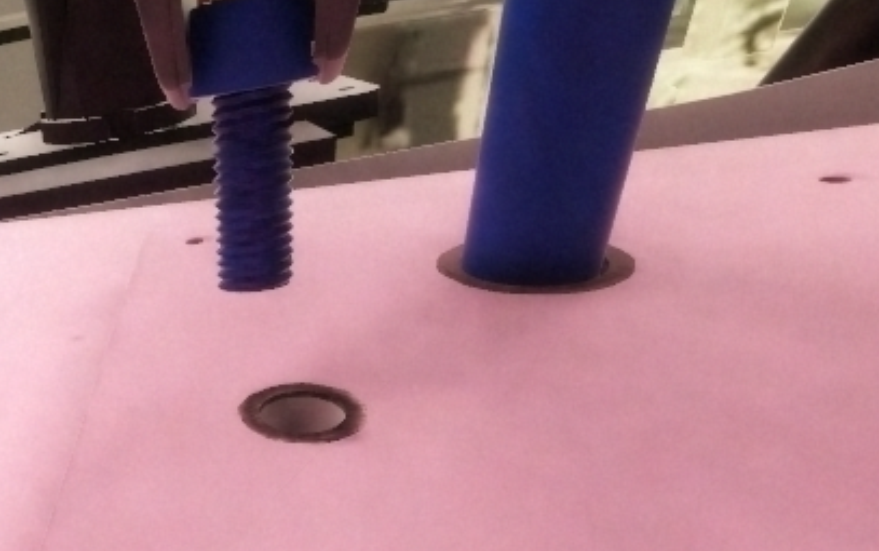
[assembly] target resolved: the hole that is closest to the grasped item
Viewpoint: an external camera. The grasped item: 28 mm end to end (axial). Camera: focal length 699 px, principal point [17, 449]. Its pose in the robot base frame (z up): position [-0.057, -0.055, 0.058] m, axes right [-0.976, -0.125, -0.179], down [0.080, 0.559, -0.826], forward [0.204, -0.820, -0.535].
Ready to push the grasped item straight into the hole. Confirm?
No. Swing the grasped item's top 8° towards the camera, pivoting on its leading end. Shift the grasped item 5 mm right and 10 mm towards the camera. Then push it straight in.
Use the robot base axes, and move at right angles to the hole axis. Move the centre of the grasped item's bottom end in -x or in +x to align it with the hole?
-x
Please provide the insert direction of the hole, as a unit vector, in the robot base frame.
[0.00, 0.00, -1.00]
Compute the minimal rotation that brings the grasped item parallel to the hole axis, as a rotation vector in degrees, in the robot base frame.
[-8, 0, 0]
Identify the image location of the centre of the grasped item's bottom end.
[254, 284]
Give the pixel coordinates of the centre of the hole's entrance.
[301, 411]
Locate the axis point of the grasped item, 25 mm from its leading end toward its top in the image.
[250, 34]
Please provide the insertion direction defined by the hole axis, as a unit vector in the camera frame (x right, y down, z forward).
[0.18, 0.83, 0.54]
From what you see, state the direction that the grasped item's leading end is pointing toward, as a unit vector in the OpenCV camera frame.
[0.16, 0.90, 0.41]
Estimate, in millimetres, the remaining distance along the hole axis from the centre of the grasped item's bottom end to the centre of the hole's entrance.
11 mm
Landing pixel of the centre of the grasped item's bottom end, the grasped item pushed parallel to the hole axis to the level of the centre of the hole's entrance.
[254, 369]
